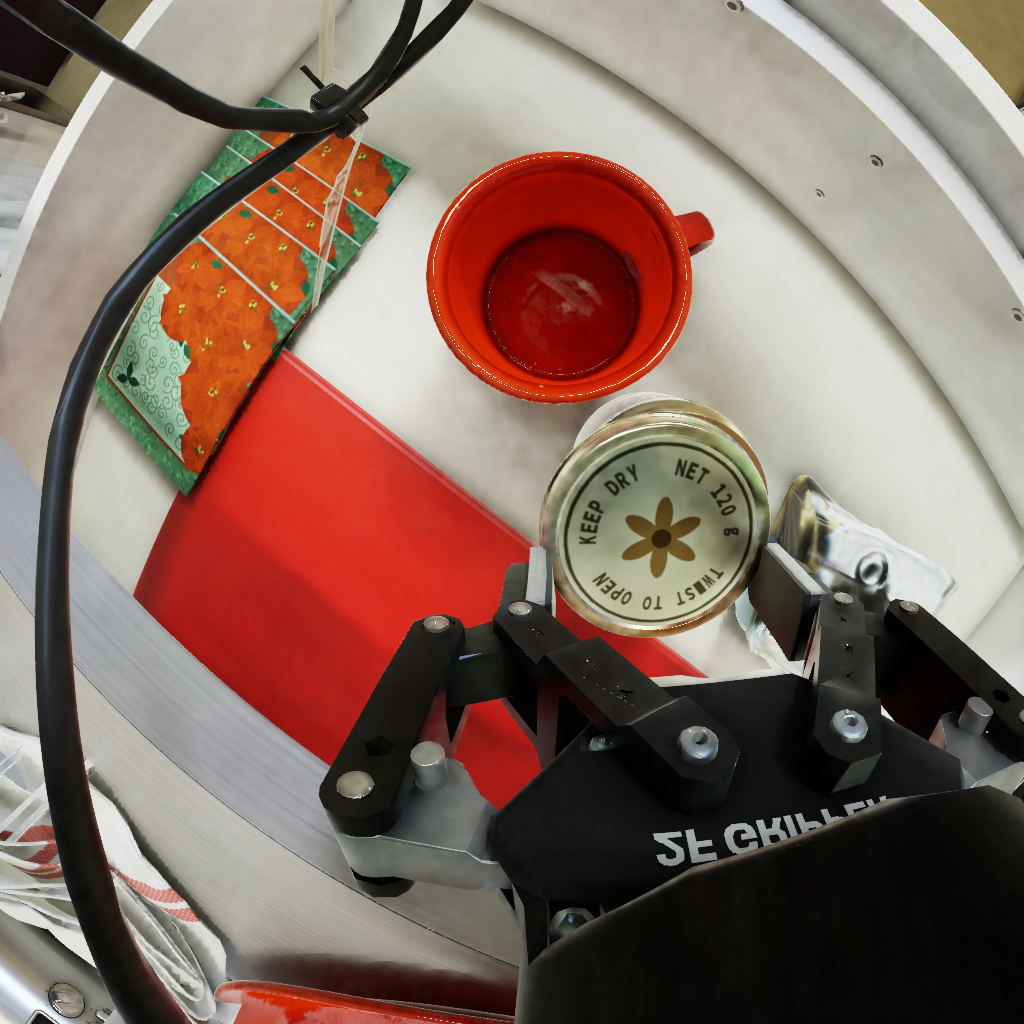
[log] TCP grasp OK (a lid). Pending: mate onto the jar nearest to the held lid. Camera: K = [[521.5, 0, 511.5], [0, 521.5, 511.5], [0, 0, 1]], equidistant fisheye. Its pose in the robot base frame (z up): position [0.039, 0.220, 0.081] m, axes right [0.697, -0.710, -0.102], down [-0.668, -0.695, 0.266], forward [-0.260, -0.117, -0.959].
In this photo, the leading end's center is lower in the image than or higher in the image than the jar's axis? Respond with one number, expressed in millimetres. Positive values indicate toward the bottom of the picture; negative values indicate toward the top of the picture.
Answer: +2
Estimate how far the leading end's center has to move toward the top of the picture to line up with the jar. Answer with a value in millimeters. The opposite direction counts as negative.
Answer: +2
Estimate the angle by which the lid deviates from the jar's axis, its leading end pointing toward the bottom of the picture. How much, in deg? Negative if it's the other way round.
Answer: -5
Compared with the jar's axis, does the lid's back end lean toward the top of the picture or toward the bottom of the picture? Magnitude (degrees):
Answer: Down, 5 degrees
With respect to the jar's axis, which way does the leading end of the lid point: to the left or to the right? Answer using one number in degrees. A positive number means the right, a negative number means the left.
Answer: -2
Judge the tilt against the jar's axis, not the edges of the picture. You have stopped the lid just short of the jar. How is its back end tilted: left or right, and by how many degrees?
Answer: Right, 2°
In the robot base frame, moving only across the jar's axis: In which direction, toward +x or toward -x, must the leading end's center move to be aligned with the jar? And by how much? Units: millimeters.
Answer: +x, 9 mm
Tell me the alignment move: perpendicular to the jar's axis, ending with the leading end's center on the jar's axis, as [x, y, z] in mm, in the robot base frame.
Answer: [8.7, -6.5, 0.0]
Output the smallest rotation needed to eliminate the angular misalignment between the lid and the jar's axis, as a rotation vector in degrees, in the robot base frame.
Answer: [-5, 2, 0]
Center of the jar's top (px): (679, 510)
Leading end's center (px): (656, 528)
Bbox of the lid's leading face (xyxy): [538, 411, 763, 627]
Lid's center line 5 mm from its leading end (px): (659, 534)
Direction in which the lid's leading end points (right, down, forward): [0.06, -0.35, 0.94]
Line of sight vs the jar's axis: 19 degrees
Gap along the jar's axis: 17 mm
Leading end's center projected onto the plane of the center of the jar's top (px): (648, 514)
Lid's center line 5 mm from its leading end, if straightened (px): (658, 533)
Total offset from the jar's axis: 11 mm
